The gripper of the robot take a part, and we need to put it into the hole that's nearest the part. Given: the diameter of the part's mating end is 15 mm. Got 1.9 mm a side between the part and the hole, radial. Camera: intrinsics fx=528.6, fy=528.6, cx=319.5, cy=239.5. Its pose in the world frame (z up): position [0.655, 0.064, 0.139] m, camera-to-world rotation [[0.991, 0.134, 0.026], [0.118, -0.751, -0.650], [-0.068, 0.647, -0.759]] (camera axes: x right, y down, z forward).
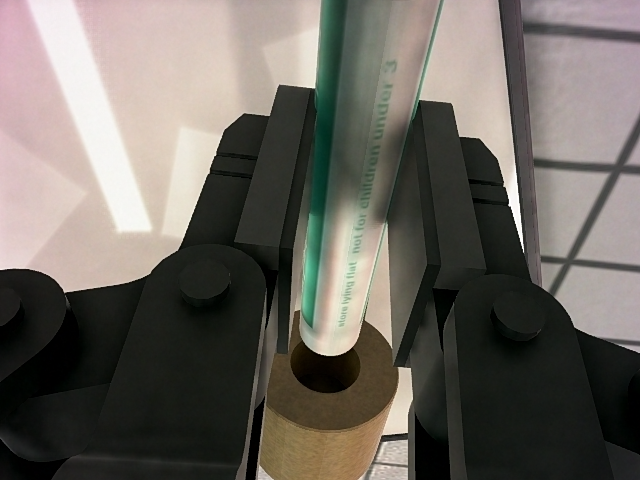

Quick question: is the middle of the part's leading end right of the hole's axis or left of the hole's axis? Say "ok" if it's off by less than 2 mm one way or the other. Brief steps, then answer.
Leading end at (329,330), hole at (325,362)
Gap along the axis ≈ 13.5 mm
Pushed straight in, it lands at (323,363)
Its miss has a component of 1.9 px left
Scale that way ≈ 3.73 px/mm
Offset = 1.9 / 3.73 = 0.5 mm
Final answer: ok
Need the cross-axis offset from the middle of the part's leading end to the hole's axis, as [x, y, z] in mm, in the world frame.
[0.5, 0.0, -0.3]
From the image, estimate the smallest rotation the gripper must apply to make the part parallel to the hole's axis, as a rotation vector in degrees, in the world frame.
[-10, 0, -1]
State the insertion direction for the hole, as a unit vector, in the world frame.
[0.02, -1.00, 0.00]
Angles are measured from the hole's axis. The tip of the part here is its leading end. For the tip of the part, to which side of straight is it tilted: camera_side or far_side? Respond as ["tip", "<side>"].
["tip", "far_side"]
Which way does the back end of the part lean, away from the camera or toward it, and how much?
Toward the camera, 10 degrees.
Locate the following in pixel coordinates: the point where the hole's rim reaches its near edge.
(320,392)
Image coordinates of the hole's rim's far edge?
(330,335)
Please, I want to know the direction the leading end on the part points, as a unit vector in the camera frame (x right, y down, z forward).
[-0.07, 0.63, 0.77]
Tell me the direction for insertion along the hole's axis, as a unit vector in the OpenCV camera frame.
[-0.10, 0.75, 0.65]
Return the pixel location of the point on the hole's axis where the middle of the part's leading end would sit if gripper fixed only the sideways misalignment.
(331,330)
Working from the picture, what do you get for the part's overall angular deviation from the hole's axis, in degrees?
10°
